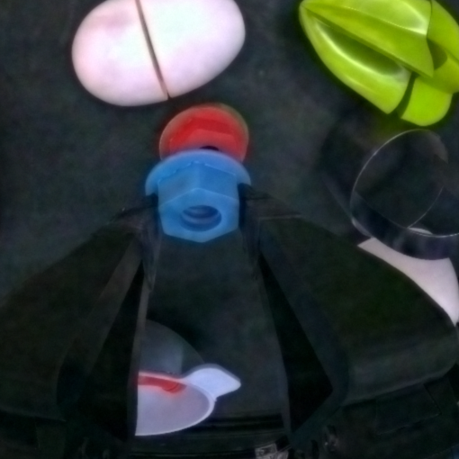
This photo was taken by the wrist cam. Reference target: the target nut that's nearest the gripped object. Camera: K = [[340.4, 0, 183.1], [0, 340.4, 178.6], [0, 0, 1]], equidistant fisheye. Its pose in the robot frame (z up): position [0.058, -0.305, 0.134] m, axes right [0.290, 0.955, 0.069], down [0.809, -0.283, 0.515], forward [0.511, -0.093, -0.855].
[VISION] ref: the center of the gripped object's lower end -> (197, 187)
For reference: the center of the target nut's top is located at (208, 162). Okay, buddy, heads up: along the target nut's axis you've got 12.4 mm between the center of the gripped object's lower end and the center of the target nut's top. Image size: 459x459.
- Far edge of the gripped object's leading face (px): (207, 218)
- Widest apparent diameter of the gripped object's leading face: 105 px
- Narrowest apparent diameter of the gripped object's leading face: 72 px
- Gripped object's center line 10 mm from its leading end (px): (199, 211)
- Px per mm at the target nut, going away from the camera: 2.4
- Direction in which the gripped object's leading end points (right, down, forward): [-0.02, -0.72, 0.70]
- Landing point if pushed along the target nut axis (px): (194, 168)
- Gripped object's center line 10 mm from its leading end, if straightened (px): (201, 204)
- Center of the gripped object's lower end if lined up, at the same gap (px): (213, 180)
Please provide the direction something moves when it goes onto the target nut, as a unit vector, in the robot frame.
[0.00, 0.00, -1.00]
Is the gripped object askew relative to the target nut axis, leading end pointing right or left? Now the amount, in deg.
5.9° right
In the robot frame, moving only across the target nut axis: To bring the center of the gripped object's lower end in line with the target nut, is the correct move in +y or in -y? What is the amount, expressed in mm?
5.3 mm +y
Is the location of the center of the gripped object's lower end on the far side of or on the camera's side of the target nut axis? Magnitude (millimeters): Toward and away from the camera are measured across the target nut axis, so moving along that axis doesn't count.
1.1 mm to the far side
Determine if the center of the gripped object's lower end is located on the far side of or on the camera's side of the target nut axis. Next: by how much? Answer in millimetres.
1.1 mm to the far side
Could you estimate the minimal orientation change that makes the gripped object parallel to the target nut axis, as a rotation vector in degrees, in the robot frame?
[-7, -13, 0]
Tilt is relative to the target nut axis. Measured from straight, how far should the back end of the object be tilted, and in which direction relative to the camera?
13.7°, toward the camera
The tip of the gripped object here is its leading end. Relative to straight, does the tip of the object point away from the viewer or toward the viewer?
toward
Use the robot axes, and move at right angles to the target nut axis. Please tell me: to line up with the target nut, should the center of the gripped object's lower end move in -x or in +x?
-x
